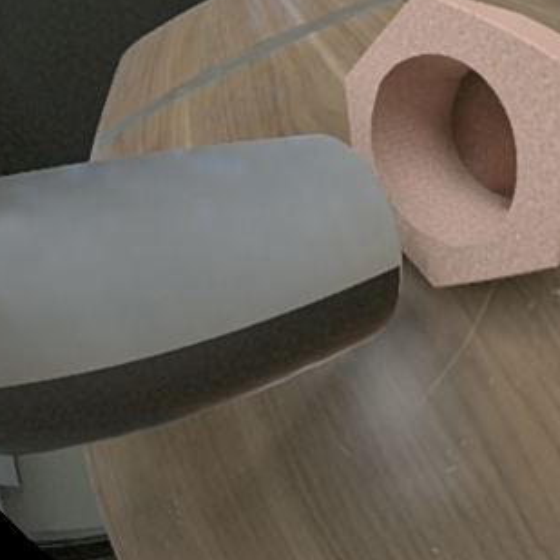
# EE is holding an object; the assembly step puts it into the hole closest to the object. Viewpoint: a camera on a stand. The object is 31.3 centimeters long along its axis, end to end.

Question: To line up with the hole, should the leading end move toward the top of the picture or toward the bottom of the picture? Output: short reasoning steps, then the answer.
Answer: Leading end at (331, 238), hole at (431, 152)
Gap along the axis ≈ 27.8 mm
Pushed straight in, it lands at (419, 202)
Its miss has a component of 43.6 px toward the bottom of the picture
Scale that way ≈ 3.9 px/mm
Offset = 43.6 / 3.9 = 11.2 mm
Answer: Up
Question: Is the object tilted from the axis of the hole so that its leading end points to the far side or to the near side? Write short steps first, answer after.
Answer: If it were straight, the object would be seen about 64° from end-on
It's seen about 58° from end-on
Its tail end leans 64 - 58 = 6° to the near side, so its leading end points to the far side
Answer: Far side
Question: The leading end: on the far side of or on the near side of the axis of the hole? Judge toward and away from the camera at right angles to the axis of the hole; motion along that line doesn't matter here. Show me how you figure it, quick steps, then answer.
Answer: Leading end at (331, 238), hole at (431, 152)
Gap along the axis ≈ 27.8 mm
Pushed straight in, it lands at (419, 202)
Its miss has a component of 28.9 px to the far side
Scale that way ≈ 2.71 px/mm
Offset = 28.9 / 2.71 = 10.7 mm
Answer: Far side
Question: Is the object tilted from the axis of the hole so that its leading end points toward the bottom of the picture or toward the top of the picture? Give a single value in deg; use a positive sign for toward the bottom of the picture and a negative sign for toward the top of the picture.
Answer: 4
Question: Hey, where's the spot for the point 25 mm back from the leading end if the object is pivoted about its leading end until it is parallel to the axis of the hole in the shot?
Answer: (225, 277)
